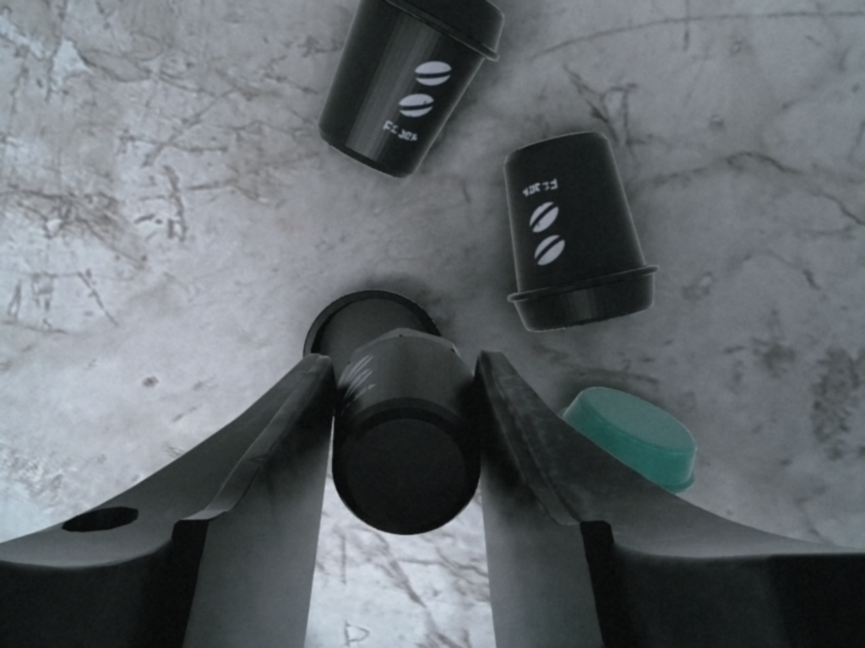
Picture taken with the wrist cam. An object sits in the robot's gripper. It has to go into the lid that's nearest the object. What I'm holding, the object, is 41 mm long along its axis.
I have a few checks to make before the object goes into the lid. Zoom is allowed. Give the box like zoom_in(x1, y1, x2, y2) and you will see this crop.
zoom_in(240, 240, 550, 550)
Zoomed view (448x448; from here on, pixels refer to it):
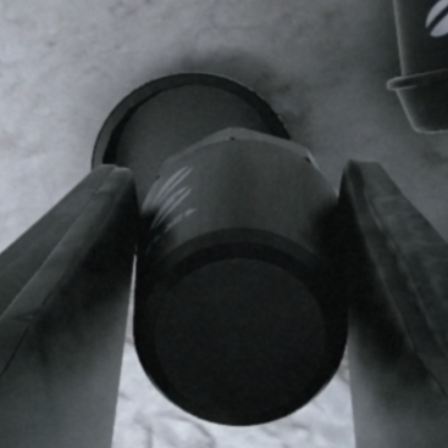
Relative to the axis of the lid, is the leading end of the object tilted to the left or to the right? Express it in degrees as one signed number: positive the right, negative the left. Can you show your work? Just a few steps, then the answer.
Leading end at x=242, y=221
30 mm back along its center line: x=241, y=299
If it were straight, that would be at x=240, y=288
The difference has a component of 0.9 px to the right
At about 7.91 px/mm, that's 0.9 / 7.91 = 0.1 mm
Its back end leans asin(0.1 / 30) = 0° that way
Final answer: 0
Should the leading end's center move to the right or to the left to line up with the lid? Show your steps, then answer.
Leading end at x=242, y=221, lid at x=194, y=174
Gap along the axis ≈ 25.1 mm
Pushed straight in, it lands at x=244, y=181
Its miss has a component of 49.7 px to the right
Scale that way ≈ 5.66 px/mm
Offset = 49.7 / 5.66 = 8.8 mm
Final answer: Left
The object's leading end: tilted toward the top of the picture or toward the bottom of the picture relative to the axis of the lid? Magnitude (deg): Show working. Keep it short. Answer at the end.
Leading end at x=242, y=221
30 mm back along its center line: x=241, y=299
If it were straight, that would be at x=240, y=288
The difference has a component of 11.0 px toward the bottom of the picture
At about 7.49 px/mm, that's 11.0 / 7.49 = 1.5 mm
Its back end leans asin(1.5 / 30) = 3° that way, so its leading end points toward the top of the picture
Final answer: 3 degrees up
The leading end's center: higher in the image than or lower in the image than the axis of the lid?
Lower
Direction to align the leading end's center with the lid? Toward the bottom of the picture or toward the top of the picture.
Up
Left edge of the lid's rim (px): x=101, y=175
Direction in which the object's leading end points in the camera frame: [-0.03, -0.24, 0.97]
